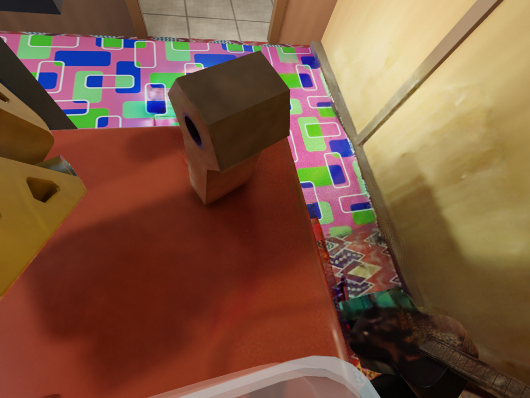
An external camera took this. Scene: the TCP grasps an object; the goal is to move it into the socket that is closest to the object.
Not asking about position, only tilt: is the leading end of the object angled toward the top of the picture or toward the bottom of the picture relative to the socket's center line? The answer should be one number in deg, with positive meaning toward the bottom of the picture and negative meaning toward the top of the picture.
+1

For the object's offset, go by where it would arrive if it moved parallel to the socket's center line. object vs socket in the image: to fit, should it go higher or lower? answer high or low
low

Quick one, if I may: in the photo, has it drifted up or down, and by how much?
Up, 3.3 mm

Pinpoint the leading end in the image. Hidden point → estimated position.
(70, 169)

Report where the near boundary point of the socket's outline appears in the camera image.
(197, 130)

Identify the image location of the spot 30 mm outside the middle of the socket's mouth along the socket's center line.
(91, 175)

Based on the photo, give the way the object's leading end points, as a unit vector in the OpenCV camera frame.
[0.77, -0.49, 0.40]

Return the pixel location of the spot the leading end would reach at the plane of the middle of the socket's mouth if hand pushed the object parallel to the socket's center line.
(187, 121)

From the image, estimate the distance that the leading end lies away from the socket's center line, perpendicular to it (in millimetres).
3.3
